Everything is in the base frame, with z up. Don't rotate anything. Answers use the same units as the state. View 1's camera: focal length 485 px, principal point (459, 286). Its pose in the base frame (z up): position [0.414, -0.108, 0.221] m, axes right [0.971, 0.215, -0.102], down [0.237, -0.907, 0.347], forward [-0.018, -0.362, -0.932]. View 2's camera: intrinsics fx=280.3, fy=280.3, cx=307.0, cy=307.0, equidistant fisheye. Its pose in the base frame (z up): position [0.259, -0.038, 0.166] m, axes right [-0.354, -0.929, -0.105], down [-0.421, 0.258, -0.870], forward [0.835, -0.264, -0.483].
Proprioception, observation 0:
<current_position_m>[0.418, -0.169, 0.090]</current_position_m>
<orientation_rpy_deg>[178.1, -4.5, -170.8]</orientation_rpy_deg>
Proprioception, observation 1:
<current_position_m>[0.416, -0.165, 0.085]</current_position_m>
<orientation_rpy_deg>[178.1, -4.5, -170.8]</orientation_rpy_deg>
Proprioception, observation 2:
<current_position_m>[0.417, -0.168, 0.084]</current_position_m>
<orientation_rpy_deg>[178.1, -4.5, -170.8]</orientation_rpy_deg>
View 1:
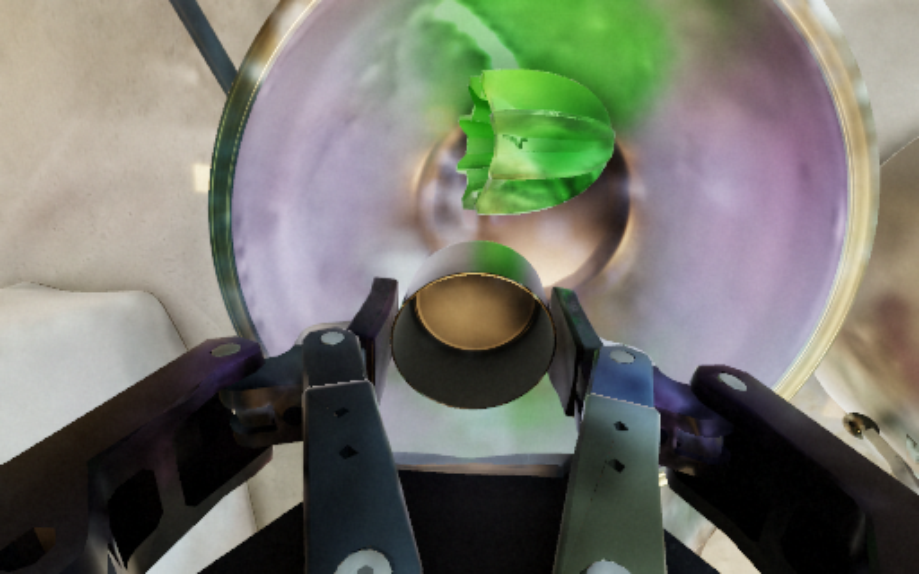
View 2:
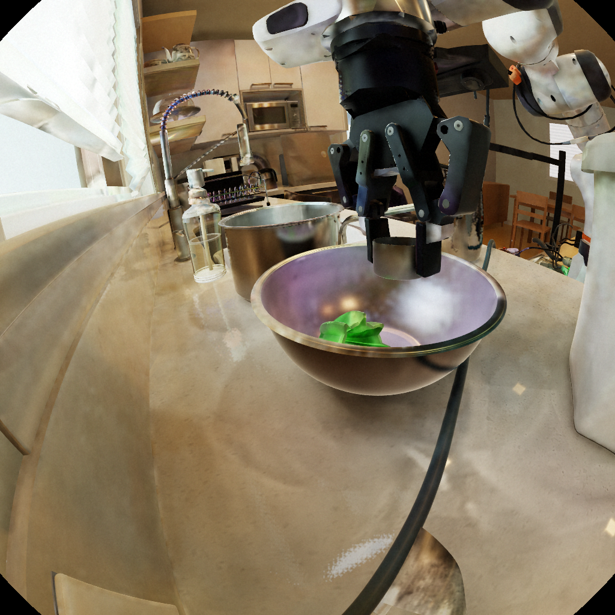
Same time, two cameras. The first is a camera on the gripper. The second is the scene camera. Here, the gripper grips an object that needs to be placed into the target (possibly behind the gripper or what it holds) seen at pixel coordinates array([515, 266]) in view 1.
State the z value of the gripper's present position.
0.084 m
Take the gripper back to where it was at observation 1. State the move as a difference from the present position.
[-0.001, 0.003, 0.001]
